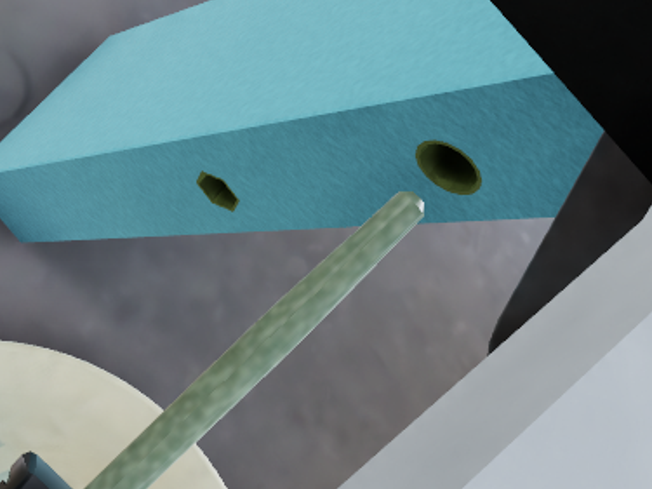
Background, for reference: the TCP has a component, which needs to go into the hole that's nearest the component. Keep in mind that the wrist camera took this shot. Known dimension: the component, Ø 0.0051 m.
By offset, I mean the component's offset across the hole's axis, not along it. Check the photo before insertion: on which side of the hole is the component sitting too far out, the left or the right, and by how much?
The left, 1 mm
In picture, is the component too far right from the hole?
No
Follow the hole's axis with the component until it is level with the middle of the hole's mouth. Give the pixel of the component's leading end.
[441, 166]
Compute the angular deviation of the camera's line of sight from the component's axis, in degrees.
82°
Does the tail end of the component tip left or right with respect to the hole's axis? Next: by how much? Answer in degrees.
left, 8°
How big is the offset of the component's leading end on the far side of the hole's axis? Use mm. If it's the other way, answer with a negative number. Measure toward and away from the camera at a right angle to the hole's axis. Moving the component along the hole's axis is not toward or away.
1
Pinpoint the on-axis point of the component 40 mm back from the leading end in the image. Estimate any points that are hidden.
[171, 434]
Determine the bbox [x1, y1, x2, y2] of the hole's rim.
[419, 143, 476, 191]
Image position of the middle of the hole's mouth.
[447, 167]
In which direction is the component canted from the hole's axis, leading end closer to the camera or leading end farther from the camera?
closer
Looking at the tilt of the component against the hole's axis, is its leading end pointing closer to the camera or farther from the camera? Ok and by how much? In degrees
closer, 25°
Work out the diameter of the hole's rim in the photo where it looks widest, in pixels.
66 px
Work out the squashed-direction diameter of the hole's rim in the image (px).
37 px
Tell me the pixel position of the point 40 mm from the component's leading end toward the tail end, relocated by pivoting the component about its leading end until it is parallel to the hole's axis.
[215, 460]
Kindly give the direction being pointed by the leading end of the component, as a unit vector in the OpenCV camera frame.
[0.72, -0.70, -0.02]
